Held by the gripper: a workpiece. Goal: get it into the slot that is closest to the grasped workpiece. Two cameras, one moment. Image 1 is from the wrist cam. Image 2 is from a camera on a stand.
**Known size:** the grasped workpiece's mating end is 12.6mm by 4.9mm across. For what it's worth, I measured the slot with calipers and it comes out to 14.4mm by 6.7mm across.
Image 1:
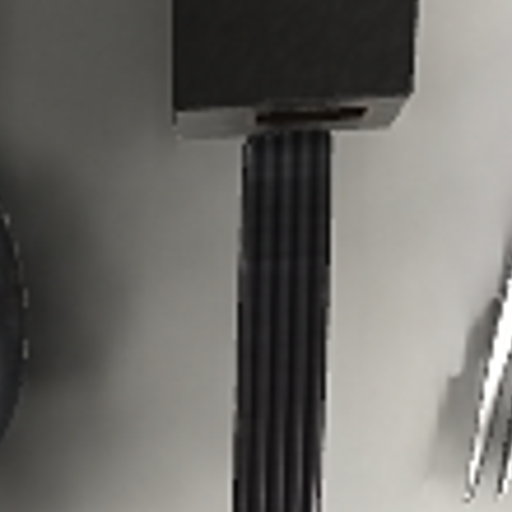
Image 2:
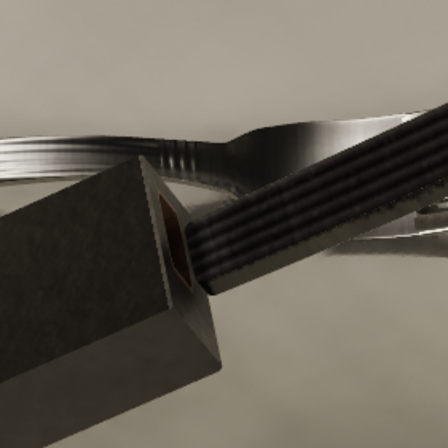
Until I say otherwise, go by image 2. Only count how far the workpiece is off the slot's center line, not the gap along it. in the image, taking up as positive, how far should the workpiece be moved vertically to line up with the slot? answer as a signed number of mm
+4 mm
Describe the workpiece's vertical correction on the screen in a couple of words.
Move it up
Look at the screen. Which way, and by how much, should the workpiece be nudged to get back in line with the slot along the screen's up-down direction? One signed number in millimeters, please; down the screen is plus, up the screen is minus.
-4 mm
